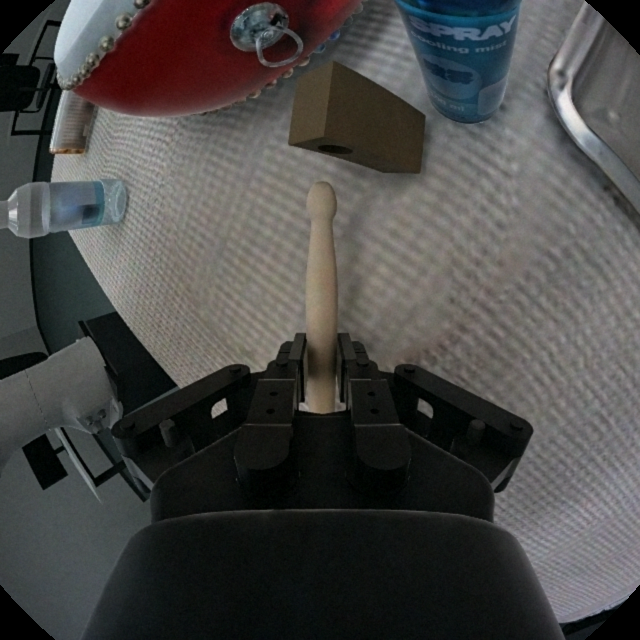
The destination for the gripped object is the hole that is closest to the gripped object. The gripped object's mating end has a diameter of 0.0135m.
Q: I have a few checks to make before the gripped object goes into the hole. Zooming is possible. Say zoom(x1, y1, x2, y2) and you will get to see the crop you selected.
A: zoom(210, 110, 420, 320)
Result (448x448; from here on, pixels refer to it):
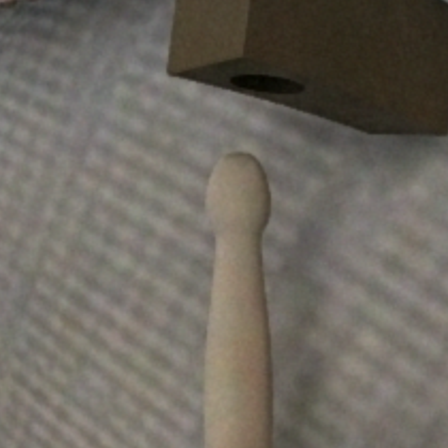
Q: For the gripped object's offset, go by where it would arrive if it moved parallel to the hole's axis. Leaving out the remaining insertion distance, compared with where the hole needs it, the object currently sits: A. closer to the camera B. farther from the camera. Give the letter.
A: B
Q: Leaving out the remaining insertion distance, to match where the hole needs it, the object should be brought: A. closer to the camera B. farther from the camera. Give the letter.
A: A
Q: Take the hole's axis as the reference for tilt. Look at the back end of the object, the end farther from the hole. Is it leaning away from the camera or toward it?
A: Away
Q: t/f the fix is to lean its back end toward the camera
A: true
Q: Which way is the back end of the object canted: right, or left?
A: It's canted right.
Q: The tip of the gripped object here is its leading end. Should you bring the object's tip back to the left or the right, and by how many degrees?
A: The right, 6.5°
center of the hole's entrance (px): (267, 84)
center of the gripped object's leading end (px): (238, 152)
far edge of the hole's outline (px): (265, 92)
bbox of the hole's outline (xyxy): [229, 74, 304, 93]
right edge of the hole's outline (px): (305, 89)
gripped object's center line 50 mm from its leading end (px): (239, 383)
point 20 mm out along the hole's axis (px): (255, 182)
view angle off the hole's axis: 76.2°
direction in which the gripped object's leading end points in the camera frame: [0.00, -0.92, -0.39]
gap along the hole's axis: 13.3 mm
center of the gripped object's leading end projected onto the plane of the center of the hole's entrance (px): (245, 91)
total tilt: 7.0°
